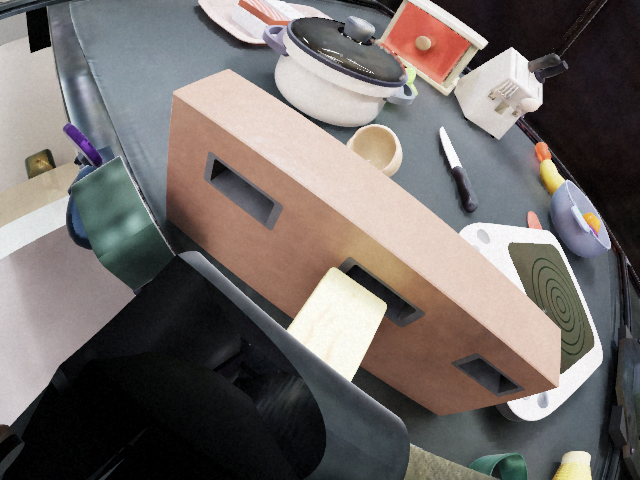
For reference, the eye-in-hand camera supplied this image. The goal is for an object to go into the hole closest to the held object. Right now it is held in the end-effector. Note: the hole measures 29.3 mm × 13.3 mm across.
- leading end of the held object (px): [355, 290]
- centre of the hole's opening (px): [377, 295]
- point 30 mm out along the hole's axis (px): [344, 360]
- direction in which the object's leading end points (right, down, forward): [0.47, -0.61, 0.64]
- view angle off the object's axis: 54 degrees
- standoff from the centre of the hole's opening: 2.9 mm
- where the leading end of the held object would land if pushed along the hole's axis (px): [359, 284]
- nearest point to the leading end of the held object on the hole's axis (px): [375, 300]
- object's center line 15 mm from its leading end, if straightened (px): [338, 320]
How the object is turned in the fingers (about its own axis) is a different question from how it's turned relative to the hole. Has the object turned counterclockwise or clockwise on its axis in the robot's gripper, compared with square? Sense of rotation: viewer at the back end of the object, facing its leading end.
counterclockwise
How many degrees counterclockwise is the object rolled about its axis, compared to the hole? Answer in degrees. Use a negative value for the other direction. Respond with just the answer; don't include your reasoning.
3
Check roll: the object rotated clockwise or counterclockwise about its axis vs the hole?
counterclockwise
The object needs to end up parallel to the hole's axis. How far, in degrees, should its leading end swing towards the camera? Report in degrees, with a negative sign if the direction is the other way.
0
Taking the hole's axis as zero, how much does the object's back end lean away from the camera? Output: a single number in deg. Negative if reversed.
0
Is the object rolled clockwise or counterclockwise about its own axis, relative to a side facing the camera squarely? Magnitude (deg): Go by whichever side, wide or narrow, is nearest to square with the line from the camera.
10 degrees clockwise
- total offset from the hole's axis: 8.1 mm
